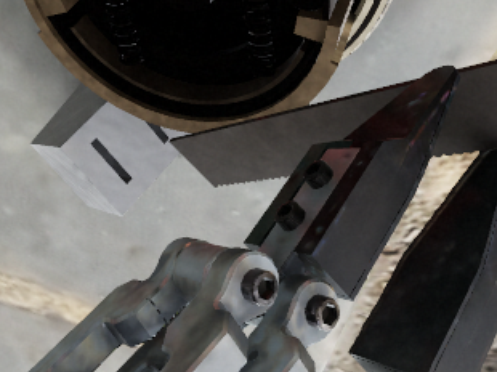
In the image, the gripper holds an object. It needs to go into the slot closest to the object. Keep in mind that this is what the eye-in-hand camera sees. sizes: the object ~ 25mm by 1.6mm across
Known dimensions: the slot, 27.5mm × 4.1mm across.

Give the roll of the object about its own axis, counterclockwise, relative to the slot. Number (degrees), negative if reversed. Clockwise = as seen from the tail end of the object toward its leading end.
4
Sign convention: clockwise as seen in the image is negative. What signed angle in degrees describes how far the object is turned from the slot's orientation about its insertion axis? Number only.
4
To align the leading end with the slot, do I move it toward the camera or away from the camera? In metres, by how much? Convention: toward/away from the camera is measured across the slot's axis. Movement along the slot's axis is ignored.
Away, 0.0082 m
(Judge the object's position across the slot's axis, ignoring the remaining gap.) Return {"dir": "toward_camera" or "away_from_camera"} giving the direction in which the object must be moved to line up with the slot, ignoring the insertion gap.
{"dir": "away_from_camera"}
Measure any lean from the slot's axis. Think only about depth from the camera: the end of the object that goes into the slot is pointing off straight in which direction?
Toward the camera
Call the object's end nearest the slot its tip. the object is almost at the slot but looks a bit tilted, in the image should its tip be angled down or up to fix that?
its tip should be angled up.
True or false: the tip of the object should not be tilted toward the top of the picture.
False
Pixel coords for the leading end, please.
x=193, y=163
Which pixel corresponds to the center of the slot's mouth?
x=111, y=161
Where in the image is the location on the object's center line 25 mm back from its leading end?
x=237, y=155
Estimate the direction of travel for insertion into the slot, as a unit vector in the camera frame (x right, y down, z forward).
[-0.57, 0.05, 0.82]
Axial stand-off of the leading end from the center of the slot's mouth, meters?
0.0873 m
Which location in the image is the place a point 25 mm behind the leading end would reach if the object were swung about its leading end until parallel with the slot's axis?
x=232, y=168
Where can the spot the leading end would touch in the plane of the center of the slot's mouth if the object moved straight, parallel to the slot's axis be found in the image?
x=96, y=151
